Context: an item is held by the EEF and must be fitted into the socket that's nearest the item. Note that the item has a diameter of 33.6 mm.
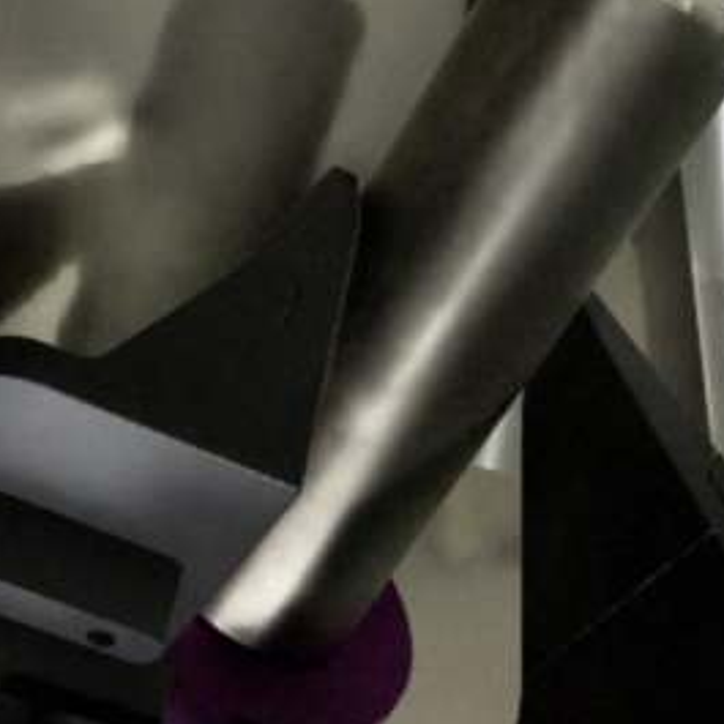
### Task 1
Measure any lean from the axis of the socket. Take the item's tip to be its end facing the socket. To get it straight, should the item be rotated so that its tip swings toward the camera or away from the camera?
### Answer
Toward the camera
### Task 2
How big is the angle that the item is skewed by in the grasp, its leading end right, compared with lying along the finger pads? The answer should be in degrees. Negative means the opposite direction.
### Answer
0
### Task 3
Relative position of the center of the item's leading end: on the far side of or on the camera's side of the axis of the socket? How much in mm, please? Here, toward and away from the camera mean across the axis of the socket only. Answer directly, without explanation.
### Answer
Far side, 1 mm
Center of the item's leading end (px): (262, 566)
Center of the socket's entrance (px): (259, 575)
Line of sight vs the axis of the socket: 54°
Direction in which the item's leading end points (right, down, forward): [-0.49, 0.82, 0.30]
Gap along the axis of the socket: 1 mm
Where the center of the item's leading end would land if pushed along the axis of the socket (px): (258, 572)
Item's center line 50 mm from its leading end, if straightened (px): (425, 310)
